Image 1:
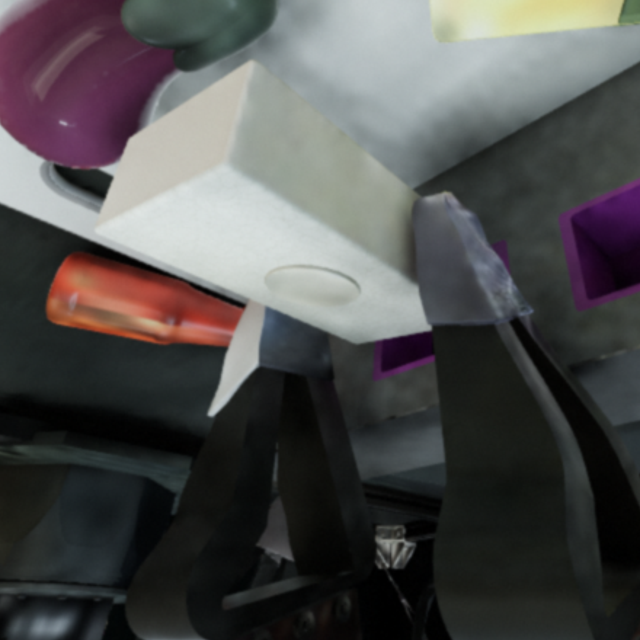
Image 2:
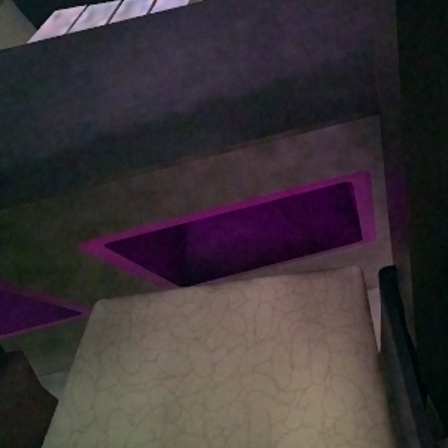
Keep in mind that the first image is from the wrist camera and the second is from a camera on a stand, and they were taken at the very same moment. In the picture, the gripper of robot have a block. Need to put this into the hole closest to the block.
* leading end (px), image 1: (415, 295)
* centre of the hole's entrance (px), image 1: (437, 311)
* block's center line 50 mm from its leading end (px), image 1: (268, 208)
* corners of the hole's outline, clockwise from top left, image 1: (384, 297), (497, 247), (505, 330), (380, 373)
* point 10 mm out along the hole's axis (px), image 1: (415, 297)
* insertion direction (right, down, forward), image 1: [0.63, 0.46, 0.63]
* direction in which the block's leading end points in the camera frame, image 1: [0.57, 0.40, 0.72]
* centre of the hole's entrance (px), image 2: (253, 242)
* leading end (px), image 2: (248, 305)
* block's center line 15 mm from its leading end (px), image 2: (242, 416)
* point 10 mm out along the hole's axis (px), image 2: (257, 295)
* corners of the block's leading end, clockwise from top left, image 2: (93, 296), (362, 261), (358, 311), (159, 340)
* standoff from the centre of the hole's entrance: 11.6 mm
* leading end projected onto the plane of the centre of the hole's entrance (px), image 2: (245, 242)
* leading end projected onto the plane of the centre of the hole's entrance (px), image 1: (441, 312)
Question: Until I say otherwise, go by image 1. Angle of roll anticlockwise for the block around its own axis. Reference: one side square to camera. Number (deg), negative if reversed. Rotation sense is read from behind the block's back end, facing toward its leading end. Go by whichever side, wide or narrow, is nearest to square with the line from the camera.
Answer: 35
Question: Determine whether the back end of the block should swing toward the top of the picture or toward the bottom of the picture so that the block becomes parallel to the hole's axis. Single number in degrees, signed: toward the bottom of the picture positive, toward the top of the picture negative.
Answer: -1
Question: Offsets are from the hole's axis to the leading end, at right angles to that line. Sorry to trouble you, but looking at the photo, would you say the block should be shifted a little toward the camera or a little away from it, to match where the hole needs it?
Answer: away
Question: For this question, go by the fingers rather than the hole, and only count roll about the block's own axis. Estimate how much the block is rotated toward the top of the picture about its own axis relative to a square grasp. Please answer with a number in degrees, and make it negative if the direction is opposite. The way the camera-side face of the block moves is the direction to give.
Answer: -7
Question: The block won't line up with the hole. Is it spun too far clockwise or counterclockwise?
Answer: It's spun 7° too far clockwise.
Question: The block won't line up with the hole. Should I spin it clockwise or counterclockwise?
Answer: Spin it 7° counterclockwise.
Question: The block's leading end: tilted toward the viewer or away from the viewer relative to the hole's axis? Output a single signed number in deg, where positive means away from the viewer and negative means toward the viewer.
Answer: 7
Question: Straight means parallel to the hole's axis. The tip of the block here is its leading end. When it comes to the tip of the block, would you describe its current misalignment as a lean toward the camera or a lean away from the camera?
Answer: Away
